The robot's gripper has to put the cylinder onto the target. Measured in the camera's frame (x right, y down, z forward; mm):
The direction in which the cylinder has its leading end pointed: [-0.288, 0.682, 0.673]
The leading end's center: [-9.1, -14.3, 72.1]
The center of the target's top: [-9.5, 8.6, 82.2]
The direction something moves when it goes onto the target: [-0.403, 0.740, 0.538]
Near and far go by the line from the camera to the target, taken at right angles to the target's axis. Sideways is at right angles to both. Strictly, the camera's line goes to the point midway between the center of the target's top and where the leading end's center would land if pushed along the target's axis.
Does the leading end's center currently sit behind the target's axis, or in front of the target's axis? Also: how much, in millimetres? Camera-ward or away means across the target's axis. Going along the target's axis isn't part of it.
behind, 4.0 mm

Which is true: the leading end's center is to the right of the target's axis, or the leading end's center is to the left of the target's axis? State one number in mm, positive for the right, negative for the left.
-10.1

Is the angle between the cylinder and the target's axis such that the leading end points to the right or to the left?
right

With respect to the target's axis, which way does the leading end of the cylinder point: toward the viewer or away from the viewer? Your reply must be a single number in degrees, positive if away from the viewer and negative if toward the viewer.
9.1
